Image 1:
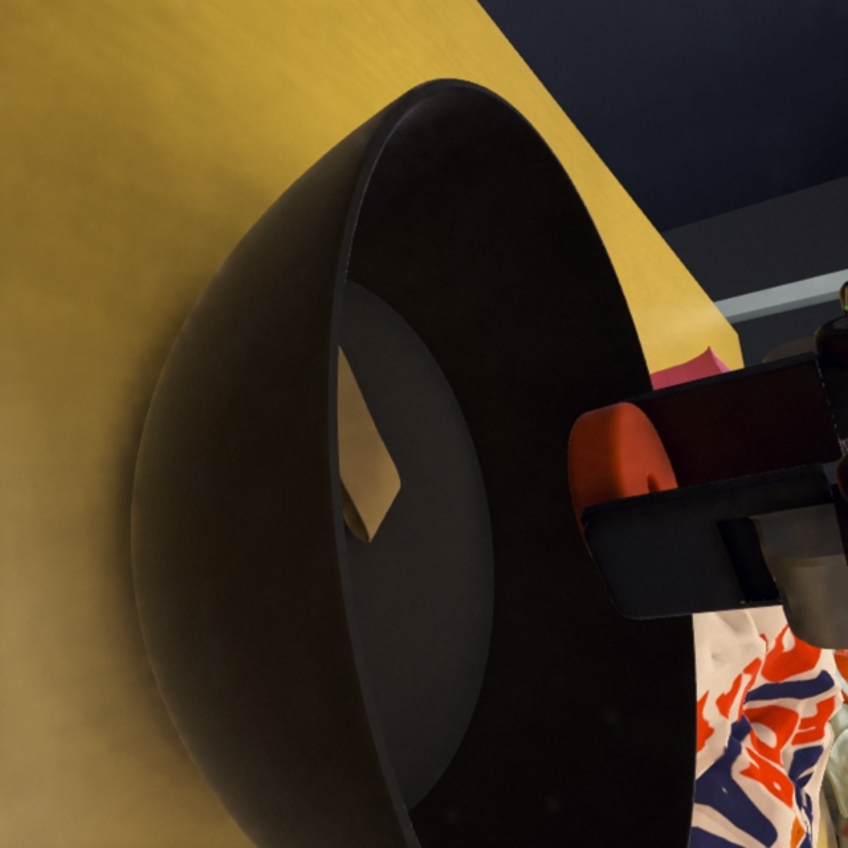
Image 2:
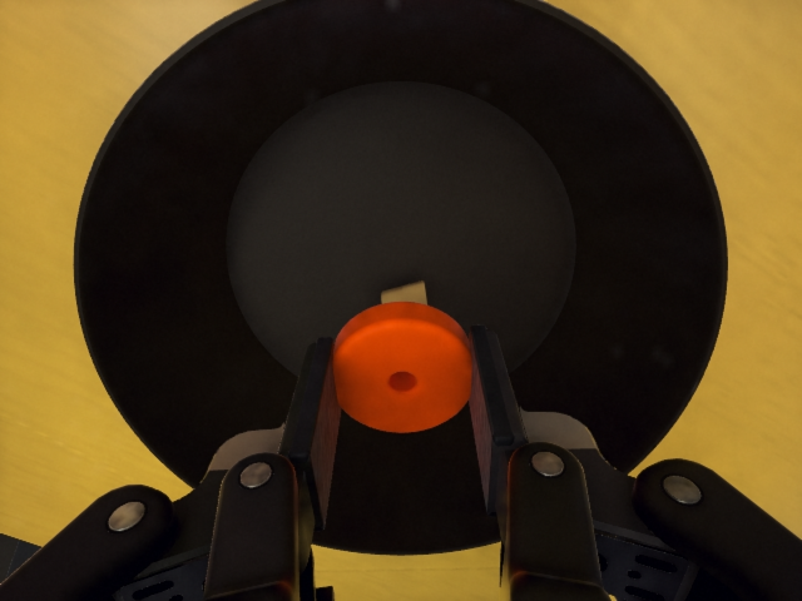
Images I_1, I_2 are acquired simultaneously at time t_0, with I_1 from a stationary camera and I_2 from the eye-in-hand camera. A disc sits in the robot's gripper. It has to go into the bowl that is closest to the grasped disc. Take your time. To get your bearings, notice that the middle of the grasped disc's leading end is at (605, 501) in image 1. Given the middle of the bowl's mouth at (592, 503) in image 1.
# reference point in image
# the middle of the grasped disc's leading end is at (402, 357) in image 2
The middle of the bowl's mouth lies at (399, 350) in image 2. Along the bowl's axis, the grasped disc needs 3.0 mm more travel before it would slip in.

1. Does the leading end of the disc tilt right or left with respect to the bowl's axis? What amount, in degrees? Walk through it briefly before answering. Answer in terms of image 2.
Leading end at (402, 357)
10 mm back along its center line: (402, 383)
If it were straight, that would be at (401, 380)
The difference has a component of 0.5 px right
At about 4.08 px/mm, that's 0.5 / 4.08 = 0.1 mm
Its back end leans asin(0.1 / 10) = 1° that way, so its leading end points left
=> 1 degree left
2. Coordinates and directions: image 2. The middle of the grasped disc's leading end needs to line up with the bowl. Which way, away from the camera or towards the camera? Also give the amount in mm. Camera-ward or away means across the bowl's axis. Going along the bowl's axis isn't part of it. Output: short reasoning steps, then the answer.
Image 2: leading end at (402, 357), bowl at (399, 350)
Image 1: leading end at (605, 501), bowl at (592, 503)
Let g be the gap along the axis, d the offset away from image 2's camera, and s the offset to the right in image 2
s ≈ 0.6 mm
In image 2 it looks 2.0 mm out along the axis: 0.53 g + 0.85 d = 2.0
In image 1 it looks 2.6 mm out along the axis: 0.95 g - 0.15 d - 0.26 s = 2.6
Solving: g = 3.0 mm, d = 0.5 mm
=> 0.5 mm towards
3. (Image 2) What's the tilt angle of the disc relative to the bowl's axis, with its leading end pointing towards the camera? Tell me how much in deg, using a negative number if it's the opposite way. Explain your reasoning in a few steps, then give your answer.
If it were straight, the disc would be seen about 33° from end-on
It's seen about 38° from end-on
Its back end leans 38 - 33 = 5° away from the camera, so its leading end points towards the camera
=> 5
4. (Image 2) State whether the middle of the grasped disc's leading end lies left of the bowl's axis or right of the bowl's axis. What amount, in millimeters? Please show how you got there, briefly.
Leading end at (402, 357), bowl at (399, 350)
Gap along the axis ≈ 3.0 mm
Pushed straight in, it lands at (402, 351)
Its miss has a component of 2.1 px right
Scale that way ≈ 3.72 px/mm
Offset = 2.1 / 3.72 = 0.6 mm
=> 0.6 mm right
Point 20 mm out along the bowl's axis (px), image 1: (694, 490)
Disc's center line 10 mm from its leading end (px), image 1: (654, 491)
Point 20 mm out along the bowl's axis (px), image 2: (399, 396)
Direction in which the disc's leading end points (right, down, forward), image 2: [-0.01, -0.52, 0.85]
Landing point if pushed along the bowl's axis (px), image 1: (591, 503)
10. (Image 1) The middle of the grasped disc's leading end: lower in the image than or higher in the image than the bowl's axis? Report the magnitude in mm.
0.1 mm higher
